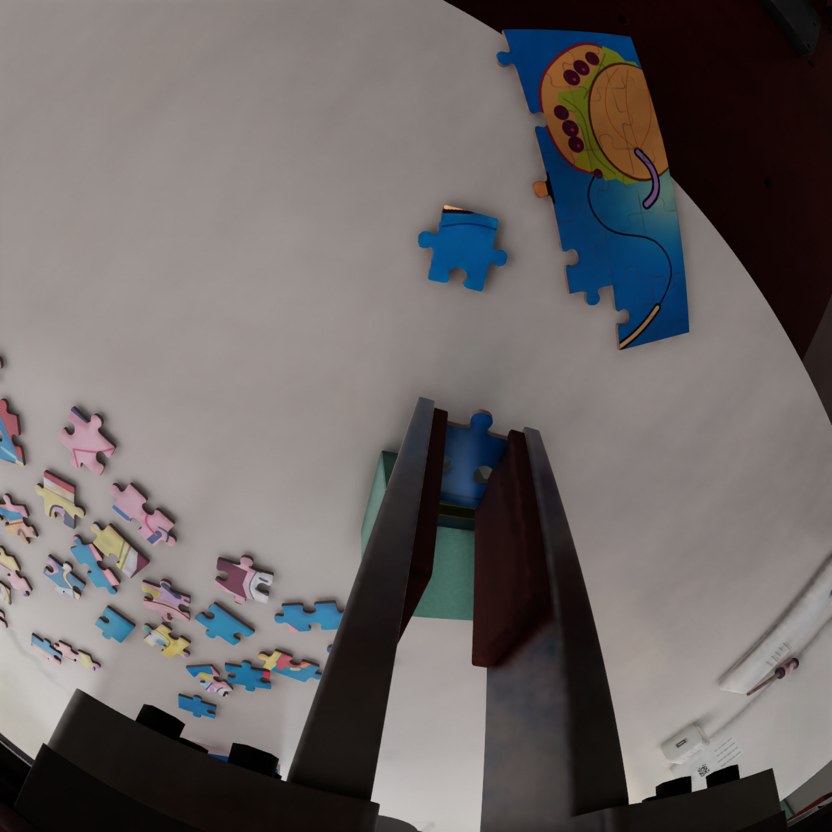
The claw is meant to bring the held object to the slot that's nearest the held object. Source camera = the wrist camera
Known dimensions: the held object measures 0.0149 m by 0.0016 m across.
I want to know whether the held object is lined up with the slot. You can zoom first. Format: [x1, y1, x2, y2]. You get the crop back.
[340, 380, 550, 590]
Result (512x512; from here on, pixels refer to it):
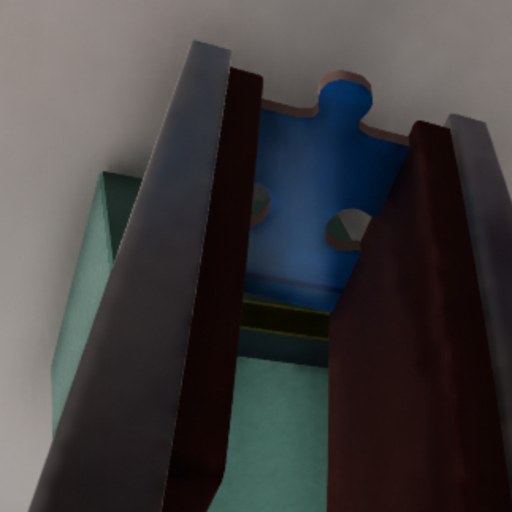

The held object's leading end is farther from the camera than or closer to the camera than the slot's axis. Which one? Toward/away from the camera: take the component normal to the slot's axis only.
Closer

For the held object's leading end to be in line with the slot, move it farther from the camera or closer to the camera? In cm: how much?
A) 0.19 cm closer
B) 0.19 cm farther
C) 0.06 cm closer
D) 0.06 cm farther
B

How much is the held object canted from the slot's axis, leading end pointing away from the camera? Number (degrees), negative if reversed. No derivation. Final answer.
14

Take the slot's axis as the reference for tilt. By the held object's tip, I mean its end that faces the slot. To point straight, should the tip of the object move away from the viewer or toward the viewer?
toward

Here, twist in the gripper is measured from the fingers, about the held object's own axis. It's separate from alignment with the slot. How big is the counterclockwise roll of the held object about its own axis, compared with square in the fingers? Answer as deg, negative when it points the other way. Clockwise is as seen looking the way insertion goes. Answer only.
1

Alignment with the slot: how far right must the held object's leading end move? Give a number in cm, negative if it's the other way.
0.01

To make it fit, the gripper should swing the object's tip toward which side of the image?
Right

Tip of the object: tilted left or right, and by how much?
Left by 3°

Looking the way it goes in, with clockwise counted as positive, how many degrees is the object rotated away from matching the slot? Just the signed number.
+9

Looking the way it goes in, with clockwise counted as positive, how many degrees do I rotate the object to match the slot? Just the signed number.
-9
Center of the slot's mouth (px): [257, 316]
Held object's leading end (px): [265, 292]
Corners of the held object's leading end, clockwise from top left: [189, 268], [339, 303], [339, 315], [188, 279]
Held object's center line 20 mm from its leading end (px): [333, 124]
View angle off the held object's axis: 49°
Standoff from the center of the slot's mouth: 0.38 cm
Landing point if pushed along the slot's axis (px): [254, 324]
